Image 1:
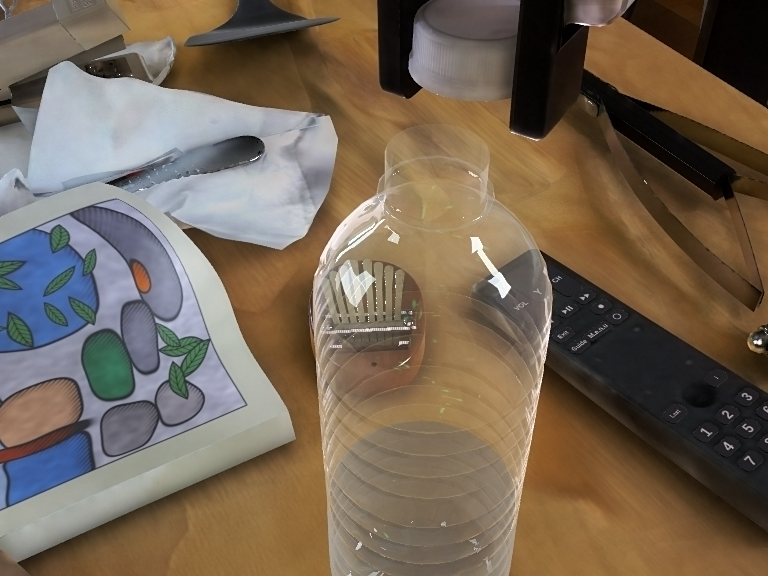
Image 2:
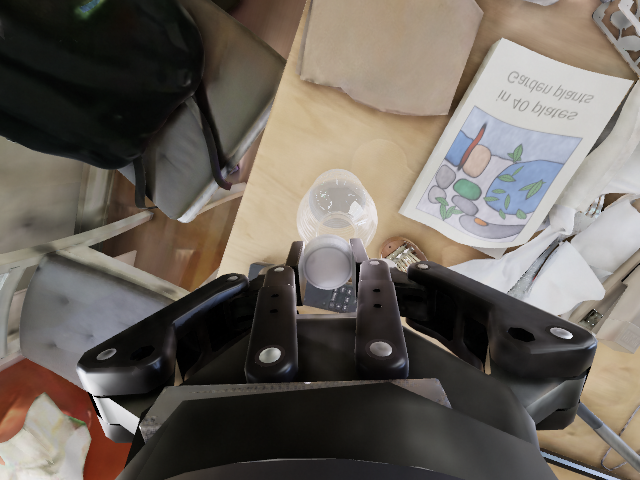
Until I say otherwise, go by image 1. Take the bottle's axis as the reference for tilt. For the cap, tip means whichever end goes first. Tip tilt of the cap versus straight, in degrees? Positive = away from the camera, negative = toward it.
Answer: -5°

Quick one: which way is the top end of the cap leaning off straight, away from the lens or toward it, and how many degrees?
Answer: Away from the lens, 5°

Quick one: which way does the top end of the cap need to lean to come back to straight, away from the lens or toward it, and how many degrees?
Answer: Toward the lens, 5°

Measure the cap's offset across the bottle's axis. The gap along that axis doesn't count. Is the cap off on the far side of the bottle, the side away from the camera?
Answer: Yes

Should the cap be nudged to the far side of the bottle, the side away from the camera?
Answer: No

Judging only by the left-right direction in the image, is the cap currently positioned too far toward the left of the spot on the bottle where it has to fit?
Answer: No

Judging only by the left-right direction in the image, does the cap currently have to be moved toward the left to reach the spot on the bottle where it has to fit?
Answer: Yes

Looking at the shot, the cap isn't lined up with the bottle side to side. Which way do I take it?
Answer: Left
